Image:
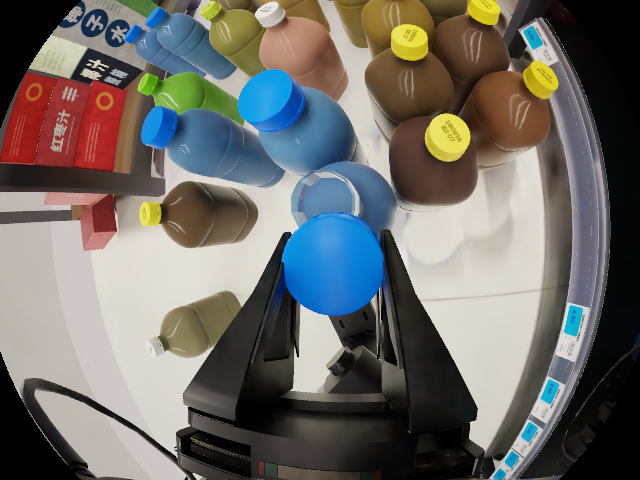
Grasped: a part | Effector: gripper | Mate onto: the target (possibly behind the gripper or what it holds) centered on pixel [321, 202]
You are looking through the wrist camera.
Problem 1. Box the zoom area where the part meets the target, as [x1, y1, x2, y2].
[180, 160, 450, 430]
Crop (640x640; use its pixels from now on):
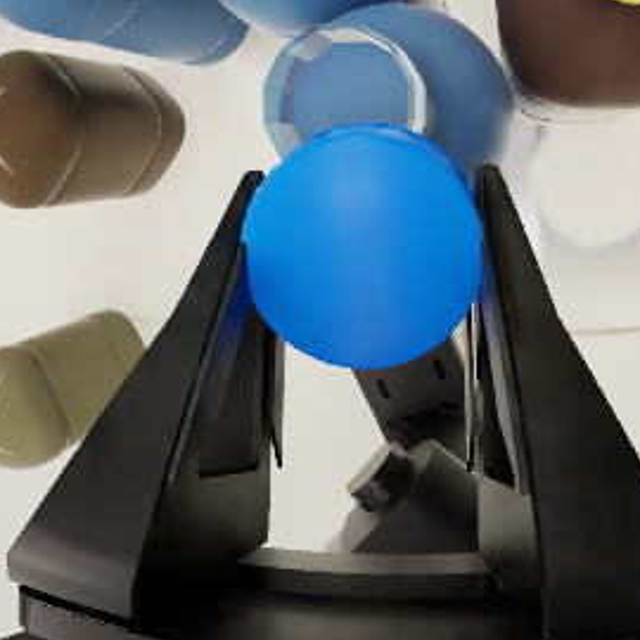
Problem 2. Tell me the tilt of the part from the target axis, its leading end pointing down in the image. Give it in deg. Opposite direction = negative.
-5
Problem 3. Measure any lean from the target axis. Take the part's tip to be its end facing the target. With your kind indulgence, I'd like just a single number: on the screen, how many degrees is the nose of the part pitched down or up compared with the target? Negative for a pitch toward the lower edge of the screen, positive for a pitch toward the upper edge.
+5°
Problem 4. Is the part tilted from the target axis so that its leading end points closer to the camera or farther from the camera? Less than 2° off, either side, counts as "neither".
farther
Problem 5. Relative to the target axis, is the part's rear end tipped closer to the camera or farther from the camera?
closer
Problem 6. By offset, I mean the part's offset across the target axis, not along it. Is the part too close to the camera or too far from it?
Too close
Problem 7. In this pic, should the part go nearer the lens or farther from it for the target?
Farther
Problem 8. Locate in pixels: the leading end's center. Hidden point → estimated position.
[368, 233]
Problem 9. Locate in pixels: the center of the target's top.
[334, 101]
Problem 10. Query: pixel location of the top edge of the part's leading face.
[357, 122]
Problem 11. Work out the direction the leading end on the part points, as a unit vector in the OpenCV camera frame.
[0.14, -0.15, 0.98]
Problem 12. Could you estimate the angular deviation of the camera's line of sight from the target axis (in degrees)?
19
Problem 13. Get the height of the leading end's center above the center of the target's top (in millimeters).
12.6
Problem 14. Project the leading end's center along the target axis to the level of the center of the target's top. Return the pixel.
[382, 224]
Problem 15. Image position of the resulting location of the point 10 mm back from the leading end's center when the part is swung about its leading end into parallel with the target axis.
[354, 241]
